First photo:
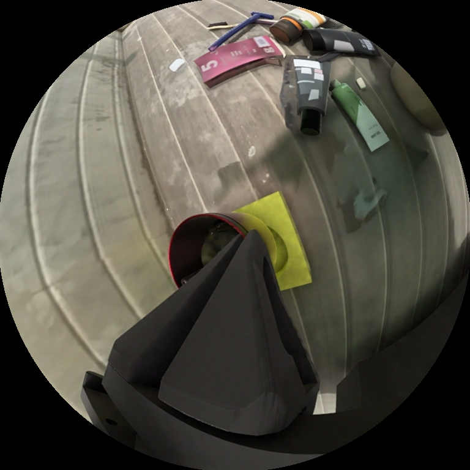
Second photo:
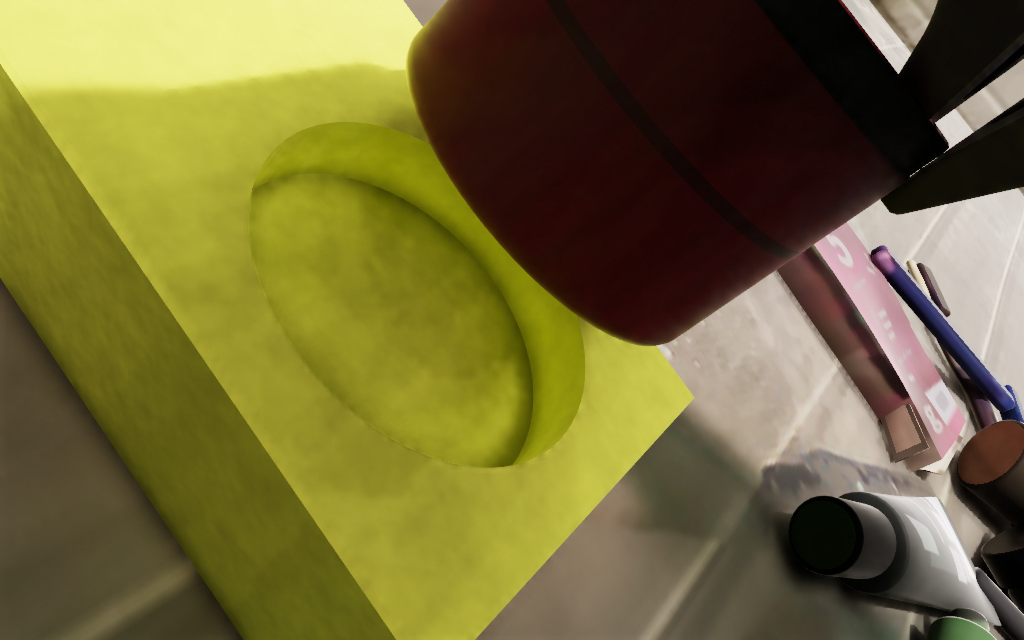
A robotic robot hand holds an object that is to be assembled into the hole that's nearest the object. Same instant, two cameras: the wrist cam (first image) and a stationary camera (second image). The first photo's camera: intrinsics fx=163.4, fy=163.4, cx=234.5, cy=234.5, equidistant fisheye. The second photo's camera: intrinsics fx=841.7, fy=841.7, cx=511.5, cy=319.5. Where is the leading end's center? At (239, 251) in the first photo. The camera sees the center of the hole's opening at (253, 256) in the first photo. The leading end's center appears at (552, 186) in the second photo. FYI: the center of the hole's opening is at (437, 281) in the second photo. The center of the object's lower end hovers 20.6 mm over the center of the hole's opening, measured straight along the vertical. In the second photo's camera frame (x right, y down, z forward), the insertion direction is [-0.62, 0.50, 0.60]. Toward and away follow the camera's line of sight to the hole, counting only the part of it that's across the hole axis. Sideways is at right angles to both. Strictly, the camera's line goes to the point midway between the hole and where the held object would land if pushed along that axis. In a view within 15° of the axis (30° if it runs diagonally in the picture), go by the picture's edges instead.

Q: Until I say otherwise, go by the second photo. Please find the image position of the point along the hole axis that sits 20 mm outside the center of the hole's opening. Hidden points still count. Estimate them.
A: (510, 214)
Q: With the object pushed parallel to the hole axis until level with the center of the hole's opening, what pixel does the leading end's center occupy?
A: (479, 252)
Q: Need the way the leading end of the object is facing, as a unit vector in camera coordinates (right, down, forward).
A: [-0.70, 0.55, 0.46]
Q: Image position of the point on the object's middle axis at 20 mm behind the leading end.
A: (642, 108)
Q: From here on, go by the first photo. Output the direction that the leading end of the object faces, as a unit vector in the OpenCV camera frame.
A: [0.41, -0.13, 0.90]
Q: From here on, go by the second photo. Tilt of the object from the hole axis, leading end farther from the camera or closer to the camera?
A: Closer
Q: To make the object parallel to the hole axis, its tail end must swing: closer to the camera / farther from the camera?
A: Closer
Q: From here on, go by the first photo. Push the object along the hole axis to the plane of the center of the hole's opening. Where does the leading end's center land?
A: (245, 243)
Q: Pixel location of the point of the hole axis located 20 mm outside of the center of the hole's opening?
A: (247, 265)
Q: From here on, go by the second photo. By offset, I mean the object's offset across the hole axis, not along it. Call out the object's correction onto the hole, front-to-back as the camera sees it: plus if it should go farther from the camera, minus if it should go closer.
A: -14.8 mm
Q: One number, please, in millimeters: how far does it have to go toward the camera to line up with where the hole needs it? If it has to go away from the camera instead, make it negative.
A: +14.8 mm
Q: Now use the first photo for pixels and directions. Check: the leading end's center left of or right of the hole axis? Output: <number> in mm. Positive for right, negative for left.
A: -8.1
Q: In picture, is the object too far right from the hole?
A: No
